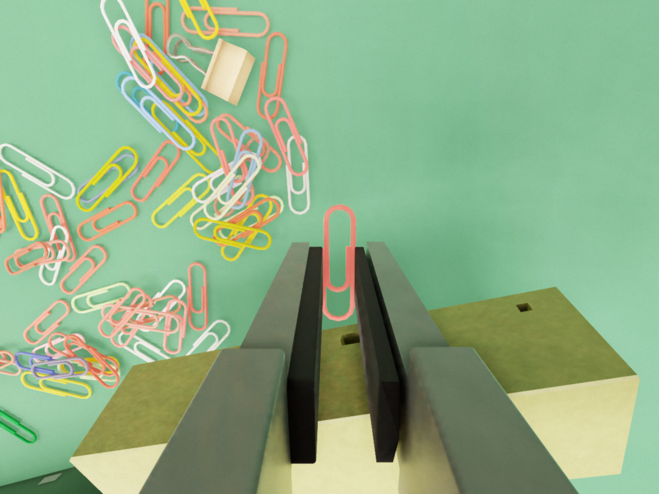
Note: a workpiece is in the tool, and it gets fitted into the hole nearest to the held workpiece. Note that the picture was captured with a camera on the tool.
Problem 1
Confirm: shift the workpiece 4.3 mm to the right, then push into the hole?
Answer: Not yet. Tilt the workpiece's tail end 16° to the left and 15° toward the viewer, pivoting on its leading end. Twist it 3° clockwise, as seen from its tail end. Then make that move, and guide it straight in.

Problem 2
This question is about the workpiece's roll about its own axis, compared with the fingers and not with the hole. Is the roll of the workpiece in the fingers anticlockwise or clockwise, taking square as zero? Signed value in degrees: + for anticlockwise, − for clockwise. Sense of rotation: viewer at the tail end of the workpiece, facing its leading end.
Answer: -1

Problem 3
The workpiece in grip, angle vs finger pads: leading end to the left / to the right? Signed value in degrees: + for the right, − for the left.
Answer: 0

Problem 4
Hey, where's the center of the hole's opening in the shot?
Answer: (361, 336)

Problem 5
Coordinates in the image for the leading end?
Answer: (338, 321)

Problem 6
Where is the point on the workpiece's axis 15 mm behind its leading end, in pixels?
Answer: (337, 259)

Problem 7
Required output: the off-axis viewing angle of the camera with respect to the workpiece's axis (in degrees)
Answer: 66°
